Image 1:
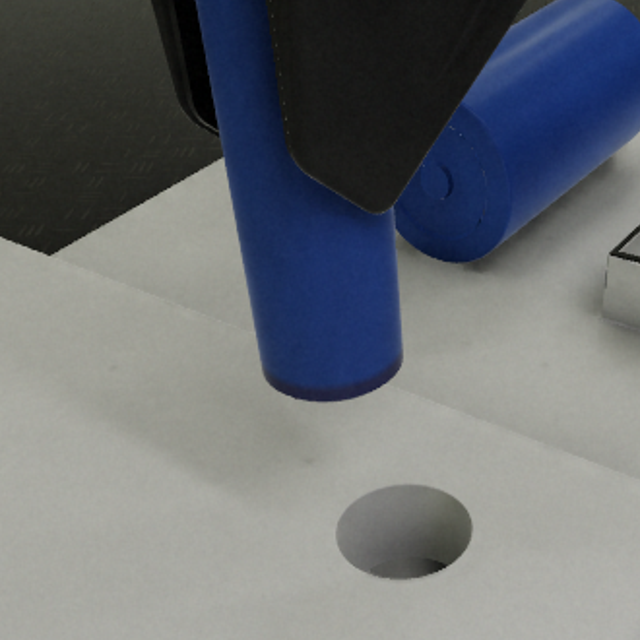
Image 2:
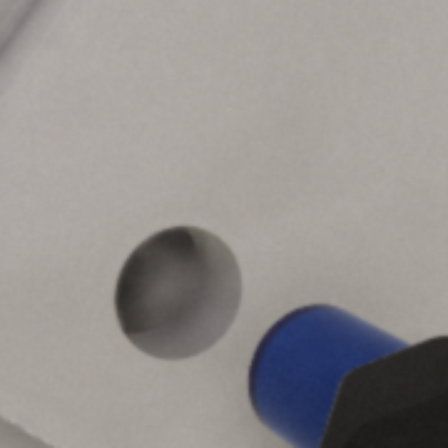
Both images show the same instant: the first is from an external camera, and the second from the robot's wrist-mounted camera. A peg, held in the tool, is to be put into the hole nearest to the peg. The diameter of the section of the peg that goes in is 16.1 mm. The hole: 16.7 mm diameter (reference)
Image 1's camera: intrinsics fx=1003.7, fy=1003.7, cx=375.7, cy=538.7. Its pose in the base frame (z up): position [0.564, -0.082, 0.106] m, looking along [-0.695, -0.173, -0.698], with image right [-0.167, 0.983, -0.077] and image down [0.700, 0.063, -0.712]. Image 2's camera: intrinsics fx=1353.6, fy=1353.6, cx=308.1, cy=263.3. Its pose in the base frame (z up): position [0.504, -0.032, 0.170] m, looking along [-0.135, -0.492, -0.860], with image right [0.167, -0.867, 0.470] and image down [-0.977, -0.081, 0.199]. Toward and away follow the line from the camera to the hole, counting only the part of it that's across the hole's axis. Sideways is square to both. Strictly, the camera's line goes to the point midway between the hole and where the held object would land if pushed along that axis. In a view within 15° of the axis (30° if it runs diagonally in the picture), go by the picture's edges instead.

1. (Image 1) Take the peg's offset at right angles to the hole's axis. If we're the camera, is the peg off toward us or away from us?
away from us

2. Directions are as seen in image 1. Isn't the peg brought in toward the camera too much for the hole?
No

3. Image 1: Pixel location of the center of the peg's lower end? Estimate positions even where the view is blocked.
[333, 363]

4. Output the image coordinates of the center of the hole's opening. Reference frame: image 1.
[403, 528]

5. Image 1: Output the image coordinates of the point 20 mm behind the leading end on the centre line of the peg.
[312, 192]

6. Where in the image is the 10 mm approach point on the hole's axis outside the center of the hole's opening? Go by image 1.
[398, 467]

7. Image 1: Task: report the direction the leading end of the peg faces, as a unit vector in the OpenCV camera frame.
[0.07, 0.73, 0.68]

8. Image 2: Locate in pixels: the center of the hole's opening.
[180, 293]

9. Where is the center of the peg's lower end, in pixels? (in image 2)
[310, 371]

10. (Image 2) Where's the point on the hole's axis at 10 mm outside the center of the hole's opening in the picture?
[213, 312]

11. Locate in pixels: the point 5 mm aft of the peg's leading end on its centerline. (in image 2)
[331, 385]

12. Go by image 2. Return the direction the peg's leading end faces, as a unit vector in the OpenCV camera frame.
[-0.47, -0.22, 0.86]

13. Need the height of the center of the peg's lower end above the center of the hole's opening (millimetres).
21.8 mm

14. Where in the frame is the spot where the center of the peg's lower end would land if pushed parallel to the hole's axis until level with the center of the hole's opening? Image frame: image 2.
[229, 325]

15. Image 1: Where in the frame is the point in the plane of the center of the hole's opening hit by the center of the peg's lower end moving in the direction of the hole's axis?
[351, 505]

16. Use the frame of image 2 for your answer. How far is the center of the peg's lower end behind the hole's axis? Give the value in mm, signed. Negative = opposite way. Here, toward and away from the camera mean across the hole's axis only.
8.1

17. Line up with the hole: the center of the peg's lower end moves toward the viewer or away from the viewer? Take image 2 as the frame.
toward

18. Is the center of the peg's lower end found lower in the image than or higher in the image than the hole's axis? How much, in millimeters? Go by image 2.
lower, 0.5 mm
